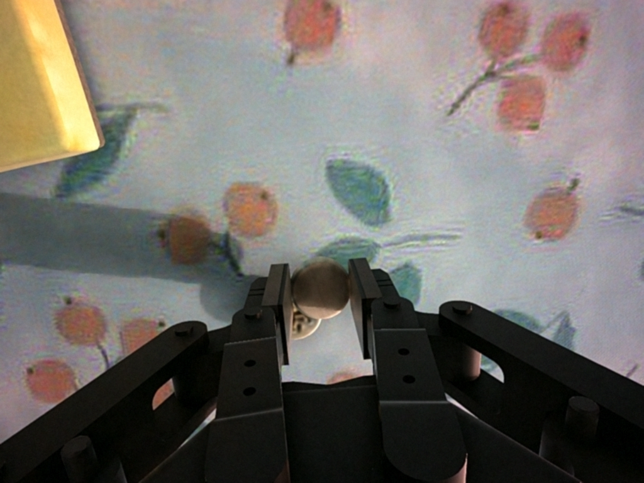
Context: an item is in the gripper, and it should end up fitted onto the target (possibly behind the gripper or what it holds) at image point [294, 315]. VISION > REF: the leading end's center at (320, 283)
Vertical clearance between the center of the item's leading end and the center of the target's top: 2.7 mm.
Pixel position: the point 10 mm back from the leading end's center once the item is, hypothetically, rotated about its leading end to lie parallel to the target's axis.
(322, 293)
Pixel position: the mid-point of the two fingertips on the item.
(320, 290)
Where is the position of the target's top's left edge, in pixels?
(266, 319)
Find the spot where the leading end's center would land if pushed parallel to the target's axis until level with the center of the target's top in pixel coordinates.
(319, 281)
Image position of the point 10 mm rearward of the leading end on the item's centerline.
(320, 291)
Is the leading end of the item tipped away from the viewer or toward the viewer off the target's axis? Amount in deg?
away, 5°
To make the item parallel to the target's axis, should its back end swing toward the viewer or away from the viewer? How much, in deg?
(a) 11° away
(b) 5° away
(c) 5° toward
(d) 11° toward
b
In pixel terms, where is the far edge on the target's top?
(298, 340)
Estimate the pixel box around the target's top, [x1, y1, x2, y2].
[266, 289, 321, 340]
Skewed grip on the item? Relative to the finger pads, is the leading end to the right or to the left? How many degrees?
0°
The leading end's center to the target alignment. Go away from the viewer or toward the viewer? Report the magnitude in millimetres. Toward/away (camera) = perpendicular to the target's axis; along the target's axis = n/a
away, 13.6 mm
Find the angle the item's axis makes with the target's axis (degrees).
6°
